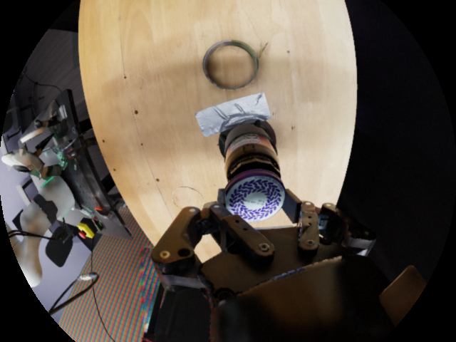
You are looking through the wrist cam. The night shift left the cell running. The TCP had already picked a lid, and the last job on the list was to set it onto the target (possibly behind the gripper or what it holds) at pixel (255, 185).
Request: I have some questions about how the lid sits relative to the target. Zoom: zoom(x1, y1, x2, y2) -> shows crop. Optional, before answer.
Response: zoom(200, 140, 300, 240)
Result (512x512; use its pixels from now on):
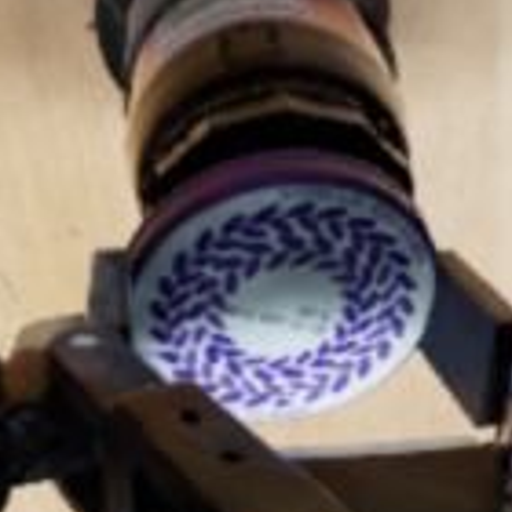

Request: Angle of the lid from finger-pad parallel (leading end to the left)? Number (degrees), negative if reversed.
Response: 0

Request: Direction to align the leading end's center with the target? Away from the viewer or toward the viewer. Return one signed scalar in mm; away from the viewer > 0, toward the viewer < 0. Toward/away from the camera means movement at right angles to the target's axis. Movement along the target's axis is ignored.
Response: -6

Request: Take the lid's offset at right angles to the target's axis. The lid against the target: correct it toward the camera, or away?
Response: toward the camera

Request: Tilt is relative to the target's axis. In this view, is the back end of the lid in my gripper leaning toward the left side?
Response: No

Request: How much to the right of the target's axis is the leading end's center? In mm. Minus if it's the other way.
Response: -3

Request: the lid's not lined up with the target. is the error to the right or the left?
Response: to the left
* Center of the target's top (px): [282, 233]
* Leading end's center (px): [278, 288]
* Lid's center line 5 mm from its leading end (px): [281, 303]
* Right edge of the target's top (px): [419, 212]
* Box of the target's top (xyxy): [143, 108, 418, 336]
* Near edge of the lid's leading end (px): [257, 151]
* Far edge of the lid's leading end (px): [292, 394]
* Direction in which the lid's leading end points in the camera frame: [-0.02, -0.49, 0.87]
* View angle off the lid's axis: 40 degrees
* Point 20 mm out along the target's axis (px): [291, 293]
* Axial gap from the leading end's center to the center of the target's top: 11 mm
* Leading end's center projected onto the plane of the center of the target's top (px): [274, 256]
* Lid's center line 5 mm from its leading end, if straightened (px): [280, 303]
